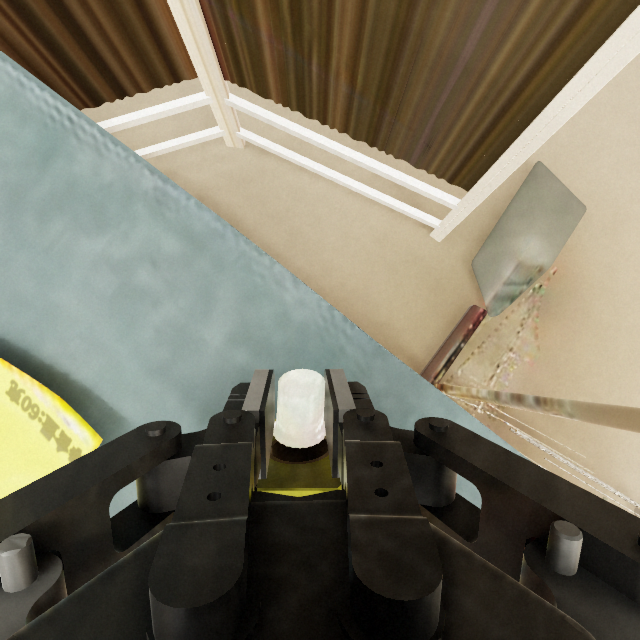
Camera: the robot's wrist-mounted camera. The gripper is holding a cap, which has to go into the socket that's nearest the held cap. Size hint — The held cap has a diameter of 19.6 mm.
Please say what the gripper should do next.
Swing the cap's back end 4° left and 11° away from the camera, pivoting on its leading end. Move the cap 3 mm towards the camera. Then slide it straight in.
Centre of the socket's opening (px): (300, 447)
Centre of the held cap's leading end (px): (299, 432)
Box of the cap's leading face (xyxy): [272, 417, 326, 449]
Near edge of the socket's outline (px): (301, 462)
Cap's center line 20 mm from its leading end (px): (299, 385)
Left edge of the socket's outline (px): (270, 450)
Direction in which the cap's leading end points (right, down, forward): [-0.02, 0.94, 0.35]
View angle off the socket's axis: 63°
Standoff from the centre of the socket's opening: 4 mm
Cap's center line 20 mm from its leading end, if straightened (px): (296, 380)
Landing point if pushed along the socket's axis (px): (300, 443)
